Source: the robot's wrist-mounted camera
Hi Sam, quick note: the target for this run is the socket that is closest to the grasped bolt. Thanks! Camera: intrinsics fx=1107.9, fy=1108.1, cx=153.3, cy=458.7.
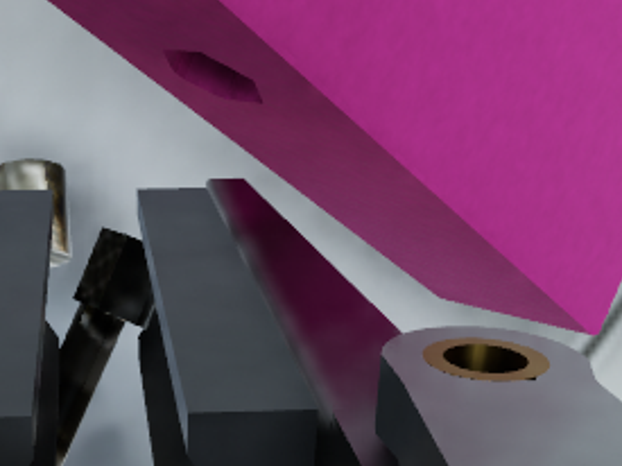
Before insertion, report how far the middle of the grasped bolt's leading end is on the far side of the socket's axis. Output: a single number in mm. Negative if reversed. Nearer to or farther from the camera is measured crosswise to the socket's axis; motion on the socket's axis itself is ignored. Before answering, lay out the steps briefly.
Leading end at (140, 242), socket at (213, 76)
Gap along the axis ≈ 20.3 mm
Pushed straight in, it lands at (212, 70)
Its miss has a component of 5.4 px nearer to the camera
Scale that way ≈ 2.77 px/mm
Offset = 5.4 / 2.77 = 1.9 mm
So: -1.9
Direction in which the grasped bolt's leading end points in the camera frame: [0.40, -0.91, -0.08]
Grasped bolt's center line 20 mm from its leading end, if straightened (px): (69, 410)
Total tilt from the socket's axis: 3°
